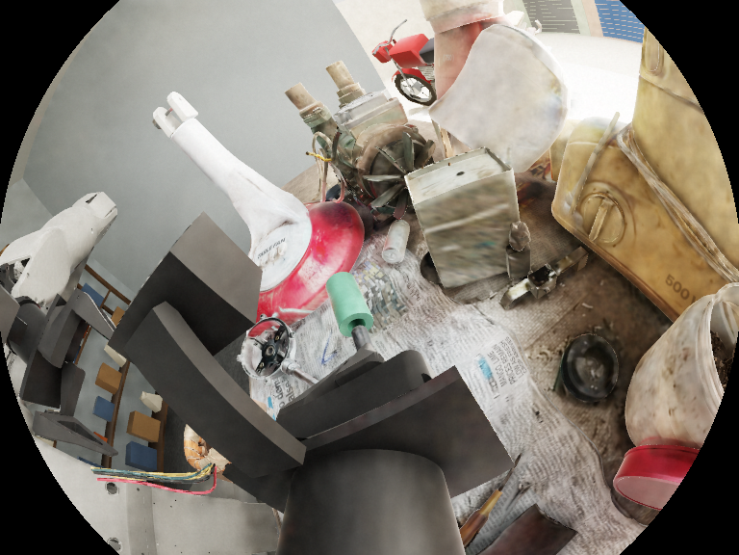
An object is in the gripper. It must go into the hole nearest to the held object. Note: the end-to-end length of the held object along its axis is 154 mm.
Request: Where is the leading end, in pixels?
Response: (358, 329)
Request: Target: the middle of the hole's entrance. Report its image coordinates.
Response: (356, 325)
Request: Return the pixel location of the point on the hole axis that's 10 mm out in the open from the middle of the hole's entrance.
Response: (360, 334)
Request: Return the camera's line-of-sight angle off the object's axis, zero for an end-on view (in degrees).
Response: 56°
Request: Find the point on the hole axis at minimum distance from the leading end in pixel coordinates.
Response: (359, 330)
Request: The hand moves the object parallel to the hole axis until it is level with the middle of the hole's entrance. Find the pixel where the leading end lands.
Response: (356, 323)
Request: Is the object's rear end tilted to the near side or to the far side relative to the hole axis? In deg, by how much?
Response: Far side, 3°
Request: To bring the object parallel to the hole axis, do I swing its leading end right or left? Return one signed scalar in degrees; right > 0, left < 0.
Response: -2
